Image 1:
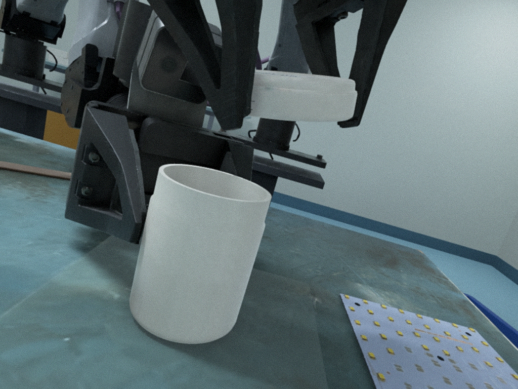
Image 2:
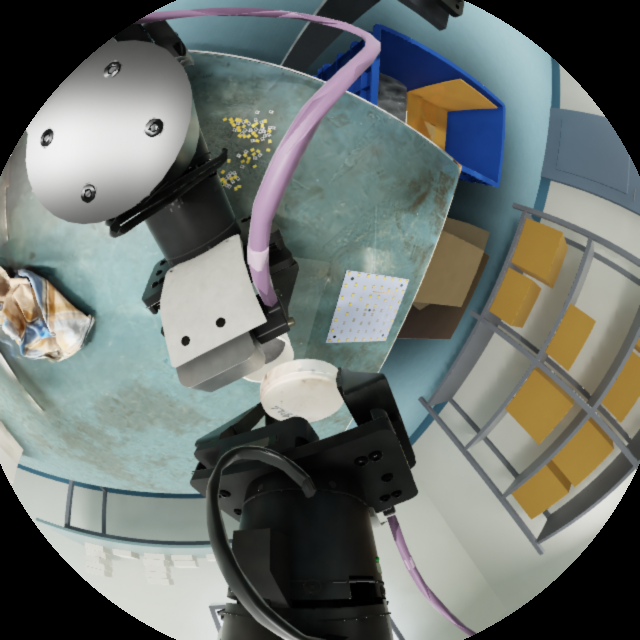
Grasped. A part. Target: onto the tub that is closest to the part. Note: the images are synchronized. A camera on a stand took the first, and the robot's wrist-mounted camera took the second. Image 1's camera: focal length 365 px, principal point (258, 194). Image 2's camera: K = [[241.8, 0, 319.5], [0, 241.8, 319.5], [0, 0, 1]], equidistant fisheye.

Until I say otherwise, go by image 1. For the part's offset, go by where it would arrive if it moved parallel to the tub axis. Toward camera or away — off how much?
5 mm away from the camera.
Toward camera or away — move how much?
5 mm toward the camera.
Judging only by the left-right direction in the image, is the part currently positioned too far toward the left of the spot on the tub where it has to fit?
No
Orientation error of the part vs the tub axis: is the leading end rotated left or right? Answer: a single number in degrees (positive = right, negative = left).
+11
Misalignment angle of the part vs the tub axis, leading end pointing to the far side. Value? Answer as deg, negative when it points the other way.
+7
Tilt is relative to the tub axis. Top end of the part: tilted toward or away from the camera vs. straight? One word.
toward
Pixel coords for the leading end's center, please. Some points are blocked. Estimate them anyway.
(283, 110)
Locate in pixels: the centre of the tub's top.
(216, 181)
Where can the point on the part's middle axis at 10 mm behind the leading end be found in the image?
(285, 87)
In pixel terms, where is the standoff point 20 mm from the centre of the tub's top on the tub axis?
(227, 139)
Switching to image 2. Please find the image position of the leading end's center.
(302, 386)
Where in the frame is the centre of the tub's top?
(264, 360)
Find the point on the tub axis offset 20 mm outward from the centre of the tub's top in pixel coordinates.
(268, 376)
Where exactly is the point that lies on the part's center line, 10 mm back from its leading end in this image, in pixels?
(303, 397)
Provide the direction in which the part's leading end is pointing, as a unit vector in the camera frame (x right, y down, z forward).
[-0.15, -0.60, 0.79]
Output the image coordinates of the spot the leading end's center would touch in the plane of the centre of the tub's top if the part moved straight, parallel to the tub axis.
(288, 354)
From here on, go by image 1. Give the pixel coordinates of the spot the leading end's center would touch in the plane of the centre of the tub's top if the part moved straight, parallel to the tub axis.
(260, 190)
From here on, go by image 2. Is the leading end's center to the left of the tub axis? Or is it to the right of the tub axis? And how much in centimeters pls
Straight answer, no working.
2.2 cm right
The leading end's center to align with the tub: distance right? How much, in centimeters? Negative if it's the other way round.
-2.2
